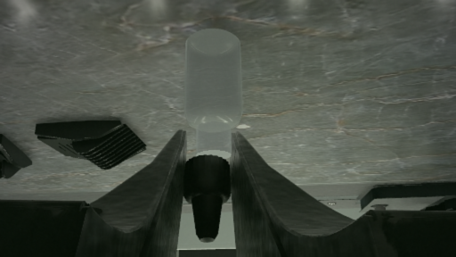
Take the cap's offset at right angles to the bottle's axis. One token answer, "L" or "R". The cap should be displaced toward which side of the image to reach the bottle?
R
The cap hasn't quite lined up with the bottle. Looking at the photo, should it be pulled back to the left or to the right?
It should be pulled back to the right.
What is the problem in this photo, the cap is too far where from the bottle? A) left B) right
A
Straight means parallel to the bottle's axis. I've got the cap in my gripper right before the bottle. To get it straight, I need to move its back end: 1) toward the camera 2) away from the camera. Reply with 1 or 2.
2
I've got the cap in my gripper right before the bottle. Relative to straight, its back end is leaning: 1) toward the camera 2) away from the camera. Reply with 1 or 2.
1
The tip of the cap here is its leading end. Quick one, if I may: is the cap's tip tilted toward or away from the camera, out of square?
Away
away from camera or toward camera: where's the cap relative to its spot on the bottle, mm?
away from camera, 3 mm
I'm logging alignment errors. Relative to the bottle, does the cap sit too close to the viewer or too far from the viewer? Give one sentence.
It sits too far from the viewer.
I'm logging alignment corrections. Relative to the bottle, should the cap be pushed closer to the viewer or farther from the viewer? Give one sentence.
It should be pushed closer to the viewer.
